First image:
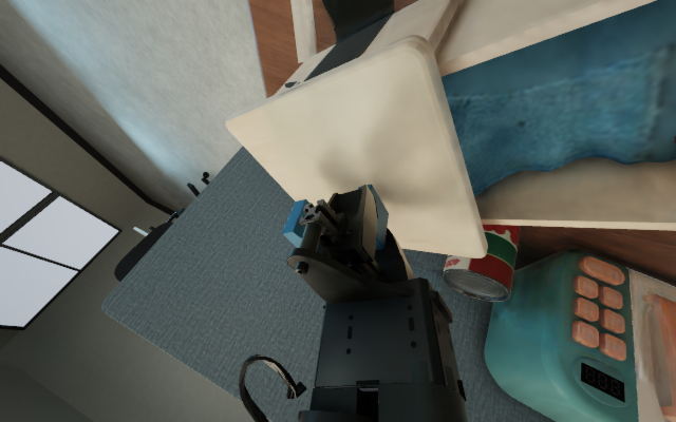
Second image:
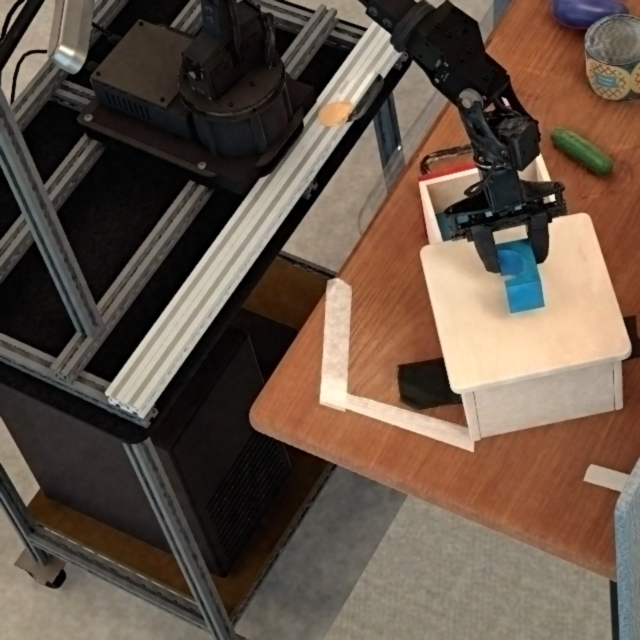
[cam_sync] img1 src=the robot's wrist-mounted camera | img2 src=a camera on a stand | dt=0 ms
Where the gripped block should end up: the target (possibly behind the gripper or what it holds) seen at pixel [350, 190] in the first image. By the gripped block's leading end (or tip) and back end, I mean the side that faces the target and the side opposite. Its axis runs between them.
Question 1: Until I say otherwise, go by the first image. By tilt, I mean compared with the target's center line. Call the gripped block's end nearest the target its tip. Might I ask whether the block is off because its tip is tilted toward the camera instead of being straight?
No
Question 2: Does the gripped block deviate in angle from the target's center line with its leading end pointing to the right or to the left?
left
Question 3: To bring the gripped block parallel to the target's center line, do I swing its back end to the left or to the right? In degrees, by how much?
10.1 degrees left
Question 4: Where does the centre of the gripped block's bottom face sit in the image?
[340, 207]
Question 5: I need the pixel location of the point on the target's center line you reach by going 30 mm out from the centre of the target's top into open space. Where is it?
[332, 224]
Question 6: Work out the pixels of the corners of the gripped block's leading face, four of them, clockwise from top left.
[295, 201], [371, 183], [389, 213], [316, 225]
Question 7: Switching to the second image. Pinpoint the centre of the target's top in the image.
[522, 297]
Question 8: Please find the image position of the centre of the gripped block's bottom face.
[521, 288]
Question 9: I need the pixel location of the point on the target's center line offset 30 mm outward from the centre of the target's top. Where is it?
[520, 276]
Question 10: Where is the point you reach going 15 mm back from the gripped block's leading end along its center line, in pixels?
[519, 274]
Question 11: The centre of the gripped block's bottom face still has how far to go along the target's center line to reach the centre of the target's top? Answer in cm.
1.51 cm
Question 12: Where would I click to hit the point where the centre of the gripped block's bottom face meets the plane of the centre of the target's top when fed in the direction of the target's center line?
[522, 298]
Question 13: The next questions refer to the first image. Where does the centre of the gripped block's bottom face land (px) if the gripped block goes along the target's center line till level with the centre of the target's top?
[349, 190]
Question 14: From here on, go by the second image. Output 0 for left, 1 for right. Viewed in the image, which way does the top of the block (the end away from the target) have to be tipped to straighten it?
1
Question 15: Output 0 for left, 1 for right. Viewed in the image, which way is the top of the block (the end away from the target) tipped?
0
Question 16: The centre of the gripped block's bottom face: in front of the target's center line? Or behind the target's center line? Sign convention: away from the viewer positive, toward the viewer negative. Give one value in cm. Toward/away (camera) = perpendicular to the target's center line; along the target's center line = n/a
-0.12
